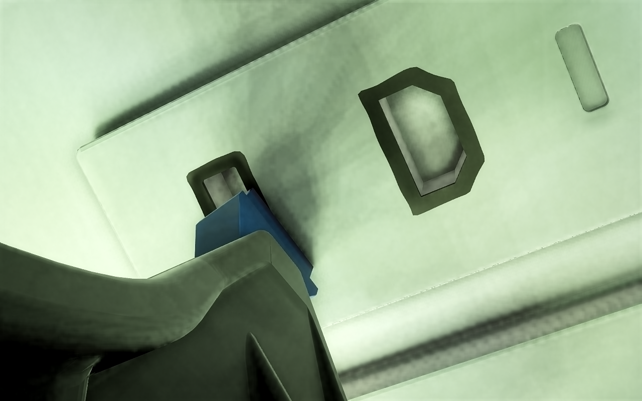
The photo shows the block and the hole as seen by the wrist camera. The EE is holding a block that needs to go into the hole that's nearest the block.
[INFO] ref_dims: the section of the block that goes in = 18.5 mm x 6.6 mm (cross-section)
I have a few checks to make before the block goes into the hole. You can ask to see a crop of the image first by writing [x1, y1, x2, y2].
[190, 140, 400, 350]
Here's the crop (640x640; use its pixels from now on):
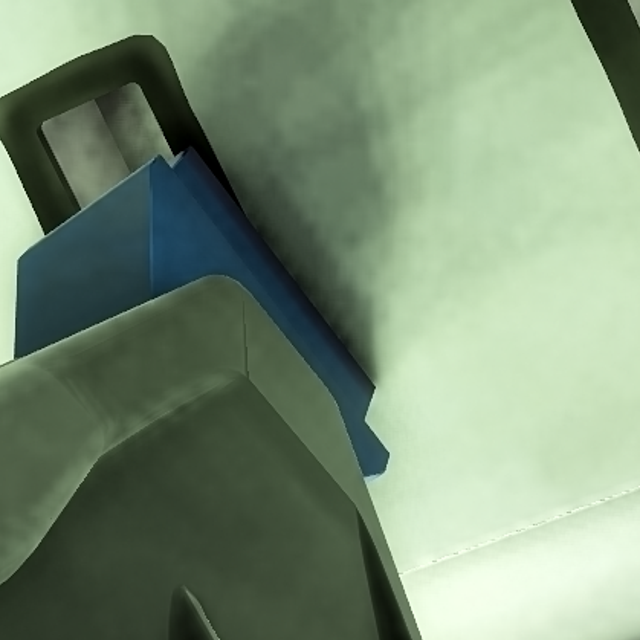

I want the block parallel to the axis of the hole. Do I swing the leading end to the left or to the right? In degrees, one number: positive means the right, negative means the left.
4

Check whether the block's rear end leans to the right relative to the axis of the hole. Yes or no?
Yes

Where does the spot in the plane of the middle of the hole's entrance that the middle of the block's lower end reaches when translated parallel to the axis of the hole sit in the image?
x=245, y=292

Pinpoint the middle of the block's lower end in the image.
x=242, y=297

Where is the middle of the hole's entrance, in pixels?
x=155, y=246

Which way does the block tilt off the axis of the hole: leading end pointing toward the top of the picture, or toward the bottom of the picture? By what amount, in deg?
1° up

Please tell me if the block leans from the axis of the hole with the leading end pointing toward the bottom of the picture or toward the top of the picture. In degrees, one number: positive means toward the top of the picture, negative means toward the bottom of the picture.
1

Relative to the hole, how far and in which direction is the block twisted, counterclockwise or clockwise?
It's twisted 11° counterclockwise.

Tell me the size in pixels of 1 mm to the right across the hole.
15.9

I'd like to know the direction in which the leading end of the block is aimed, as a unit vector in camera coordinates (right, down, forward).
[0.11, -0.27, 0.96]

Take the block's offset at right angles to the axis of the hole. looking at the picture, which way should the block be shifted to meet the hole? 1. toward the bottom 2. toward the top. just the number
2

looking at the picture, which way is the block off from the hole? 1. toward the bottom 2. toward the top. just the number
1

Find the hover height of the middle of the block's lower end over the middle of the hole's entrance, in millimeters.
0.9

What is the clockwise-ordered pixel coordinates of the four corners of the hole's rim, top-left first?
x=32, y=126, x=138, y=78, x=277, y=365, x=172, y=407
